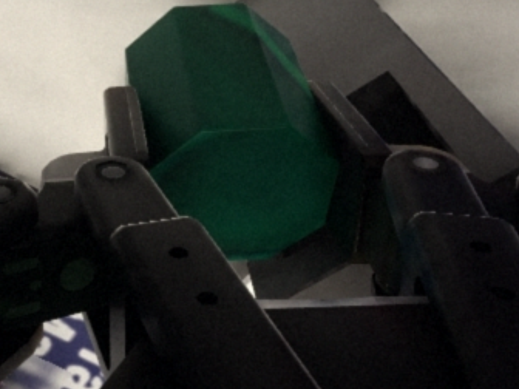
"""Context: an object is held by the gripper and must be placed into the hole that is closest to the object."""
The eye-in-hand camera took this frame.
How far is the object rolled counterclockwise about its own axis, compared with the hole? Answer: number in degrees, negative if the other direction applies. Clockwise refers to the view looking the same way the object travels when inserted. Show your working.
Across its leading end, its midline runs from (244, 191) to (310, 146)
Matched to the hole, that would run from (246, 195) to (308, 142)
So it's rolled about 7° clockwise
=> -7

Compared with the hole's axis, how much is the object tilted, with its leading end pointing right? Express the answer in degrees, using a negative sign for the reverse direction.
12

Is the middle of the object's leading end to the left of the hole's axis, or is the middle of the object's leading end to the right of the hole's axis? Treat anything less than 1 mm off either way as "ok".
left

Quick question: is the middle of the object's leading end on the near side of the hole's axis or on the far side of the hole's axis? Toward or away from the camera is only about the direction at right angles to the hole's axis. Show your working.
Leading end at (276, 169), hole at (340, 157)
Gap along the axis ≈ 9.4 mm
Pushed straight in, it lands at (300, 198)
Its miss has a component of 10.7 px to the near side
Scale that way ≈ 2.68 px/mm
Offset = 10.7 / 2.68 = 4.0 mm
=> near side

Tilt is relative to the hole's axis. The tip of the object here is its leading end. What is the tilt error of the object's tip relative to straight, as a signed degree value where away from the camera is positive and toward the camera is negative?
+11°

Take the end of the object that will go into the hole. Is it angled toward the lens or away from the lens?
Away from the lens
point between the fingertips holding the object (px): (214, 121)
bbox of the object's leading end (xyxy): [228, 87, 338, 264]
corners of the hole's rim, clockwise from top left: (250, 154), (388, 69), (461, 160), (284, 259)
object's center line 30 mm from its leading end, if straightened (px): (197, 70)
